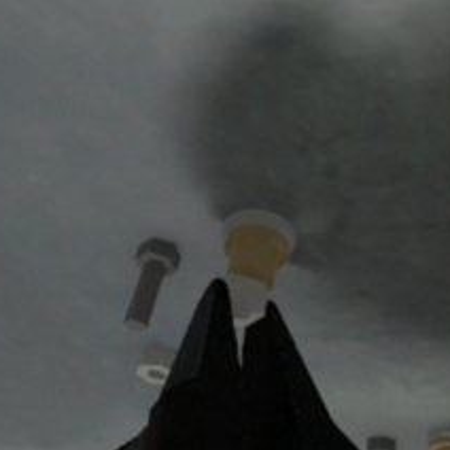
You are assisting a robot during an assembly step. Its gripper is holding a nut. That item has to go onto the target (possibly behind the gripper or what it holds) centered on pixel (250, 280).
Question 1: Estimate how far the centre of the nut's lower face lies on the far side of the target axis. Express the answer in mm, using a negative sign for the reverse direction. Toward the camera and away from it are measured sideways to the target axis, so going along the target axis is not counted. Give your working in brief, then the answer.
Leading end at (240, 289), target at (250, 280)
Gap along the axis ≈ 2.5 mm
Pushed straight on, it lands at (242, 278)
Its miss has a component of 0.3 px closer to the camera
Scale that way ≈ 2.77 px/mm
Offset = 0.3 / 2.77 = 0.1 mm
So: -0.1
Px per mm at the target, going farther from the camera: 2.8
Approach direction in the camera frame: [0.14, -0.65, 0.75]
